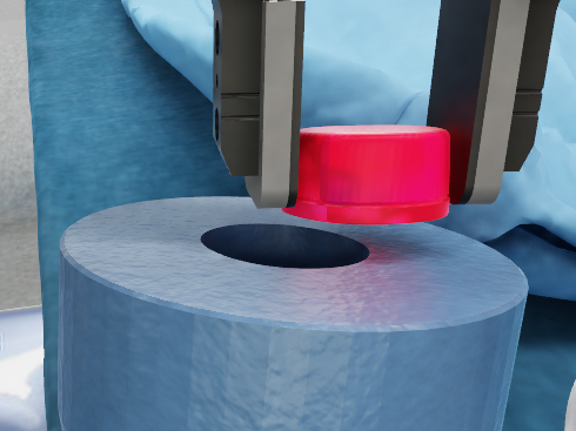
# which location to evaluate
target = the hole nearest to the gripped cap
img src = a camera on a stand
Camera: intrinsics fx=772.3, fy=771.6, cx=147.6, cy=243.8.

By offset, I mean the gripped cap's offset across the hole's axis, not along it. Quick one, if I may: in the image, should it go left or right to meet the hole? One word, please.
left
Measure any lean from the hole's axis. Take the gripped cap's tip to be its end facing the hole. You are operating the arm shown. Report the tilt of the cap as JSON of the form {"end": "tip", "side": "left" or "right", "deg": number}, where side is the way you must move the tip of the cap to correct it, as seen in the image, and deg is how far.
{"end": "tip", "side": "left", "deg": 4.1}
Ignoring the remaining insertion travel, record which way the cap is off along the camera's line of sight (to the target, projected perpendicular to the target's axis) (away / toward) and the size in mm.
Away, 4.9 mm
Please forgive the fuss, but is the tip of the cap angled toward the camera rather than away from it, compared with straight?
Yes
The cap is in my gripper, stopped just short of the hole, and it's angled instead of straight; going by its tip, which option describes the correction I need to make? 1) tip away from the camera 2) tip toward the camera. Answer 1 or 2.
1
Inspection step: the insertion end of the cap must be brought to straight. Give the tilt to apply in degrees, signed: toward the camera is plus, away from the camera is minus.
-3.4°
